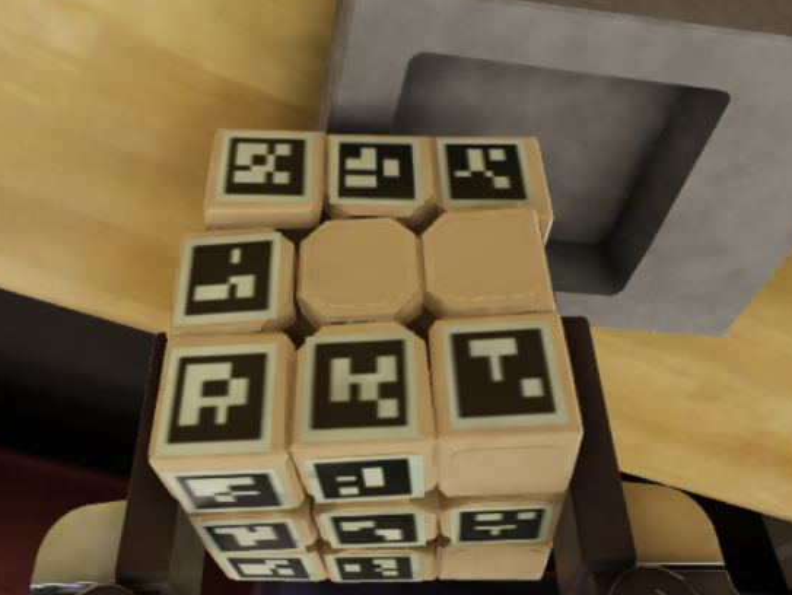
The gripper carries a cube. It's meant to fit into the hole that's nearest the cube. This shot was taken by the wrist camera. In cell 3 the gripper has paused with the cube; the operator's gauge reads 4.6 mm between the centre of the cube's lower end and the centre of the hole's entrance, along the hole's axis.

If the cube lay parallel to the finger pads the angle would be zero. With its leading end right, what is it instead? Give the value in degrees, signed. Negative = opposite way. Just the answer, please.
0

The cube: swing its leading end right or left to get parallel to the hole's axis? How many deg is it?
1 degree left

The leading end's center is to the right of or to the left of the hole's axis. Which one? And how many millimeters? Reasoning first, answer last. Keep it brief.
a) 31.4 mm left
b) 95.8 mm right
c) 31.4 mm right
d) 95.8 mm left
Leading end at (373, 229), hole at (530, 191)
Gap along the axis ≈ 4.6 mm
Pushed straight in, it lands at (372, 211)
Its miss has a component of 158.9 px left
Scale that way ≈ 5.06 px/mm
Offset = 158.9 / 5.06 = 31.4 mm
Answer: a

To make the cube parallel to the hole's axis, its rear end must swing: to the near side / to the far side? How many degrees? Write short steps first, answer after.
If it were straight, the cube would be seen about 48° from end-on
It's seen about 52° from end-on
Its rear end leans 52 - 48 = 4° to the far side, so its leading end points to the near side
Answer: 4 degrees to the near side

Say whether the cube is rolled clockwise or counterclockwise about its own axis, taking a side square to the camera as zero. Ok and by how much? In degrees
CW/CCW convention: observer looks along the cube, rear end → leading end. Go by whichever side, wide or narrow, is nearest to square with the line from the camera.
5 degrees clockwise

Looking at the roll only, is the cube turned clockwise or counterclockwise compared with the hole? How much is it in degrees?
7 degrees counterclockwise

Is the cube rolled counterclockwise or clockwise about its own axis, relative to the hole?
counterclockwise
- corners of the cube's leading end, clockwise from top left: (214, 122), (547, 131), (492, 309), (235, 305)
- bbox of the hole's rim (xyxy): [354, 50, 745, 297]
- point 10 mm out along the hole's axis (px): (539, 230)
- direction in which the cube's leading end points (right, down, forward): [-0.02, -0.73, 0.69]
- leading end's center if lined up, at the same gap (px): (534, 209)
